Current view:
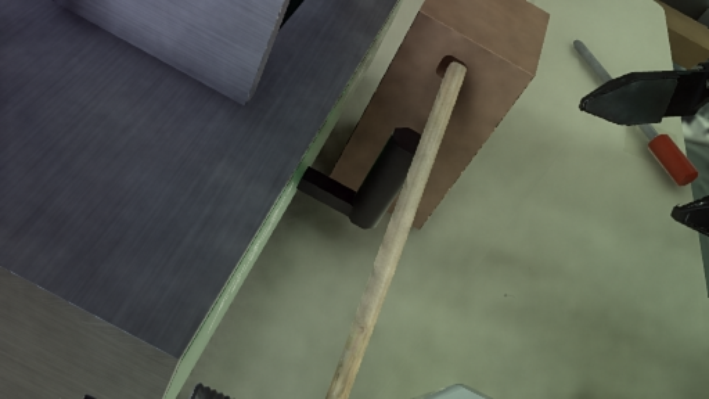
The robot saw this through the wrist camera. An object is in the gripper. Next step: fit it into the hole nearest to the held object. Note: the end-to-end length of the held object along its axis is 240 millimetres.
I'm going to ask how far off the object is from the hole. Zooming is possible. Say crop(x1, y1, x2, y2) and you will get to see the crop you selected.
crop(390, 0, 530, 140)
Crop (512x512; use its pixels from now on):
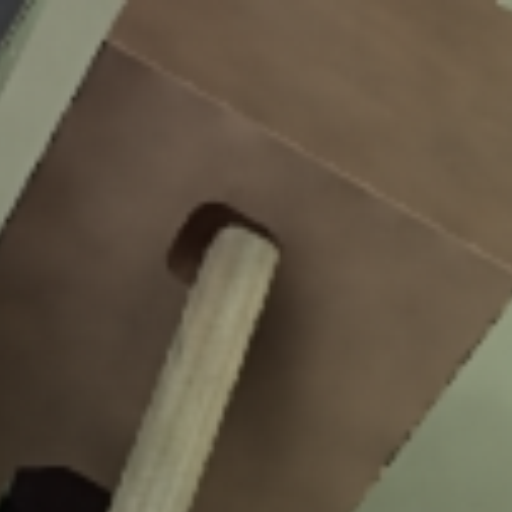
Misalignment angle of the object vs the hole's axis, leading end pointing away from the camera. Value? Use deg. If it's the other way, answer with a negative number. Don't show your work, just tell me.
-12
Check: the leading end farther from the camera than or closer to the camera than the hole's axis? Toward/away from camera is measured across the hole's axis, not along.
Closer
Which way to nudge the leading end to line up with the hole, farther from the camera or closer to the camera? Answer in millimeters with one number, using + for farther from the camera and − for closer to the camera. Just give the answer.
4
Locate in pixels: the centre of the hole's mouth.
(223, 255)
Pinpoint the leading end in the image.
(243, 252)
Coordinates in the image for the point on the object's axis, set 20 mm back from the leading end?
(201, 366)
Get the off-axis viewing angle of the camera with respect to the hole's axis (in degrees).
31
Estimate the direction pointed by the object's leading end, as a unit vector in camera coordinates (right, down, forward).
[0.32, -0.76, 0.56]
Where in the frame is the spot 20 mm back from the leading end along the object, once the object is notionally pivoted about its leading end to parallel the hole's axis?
(207, 336)
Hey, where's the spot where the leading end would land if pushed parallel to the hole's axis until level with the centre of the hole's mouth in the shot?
(249, 237)
